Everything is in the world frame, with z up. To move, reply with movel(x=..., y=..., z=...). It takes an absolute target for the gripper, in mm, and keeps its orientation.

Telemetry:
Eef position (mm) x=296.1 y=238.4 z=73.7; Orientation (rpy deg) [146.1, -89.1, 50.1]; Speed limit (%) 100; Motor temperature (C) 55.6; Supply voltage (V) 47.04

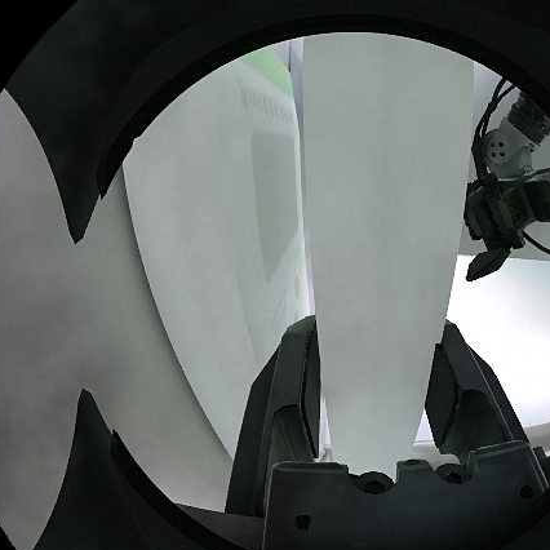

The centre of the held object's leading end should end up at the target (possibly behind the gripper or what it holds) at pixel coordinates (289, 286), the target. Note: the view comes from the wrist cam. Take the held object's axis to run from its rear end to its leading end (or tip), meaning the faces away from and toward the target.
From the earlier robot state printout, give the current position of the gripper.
x=296.1 y=238.4 z=73.7
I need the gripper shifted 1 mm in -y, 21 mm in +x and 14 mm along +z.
movel(x=317.1, y=237.4, z=87.7)
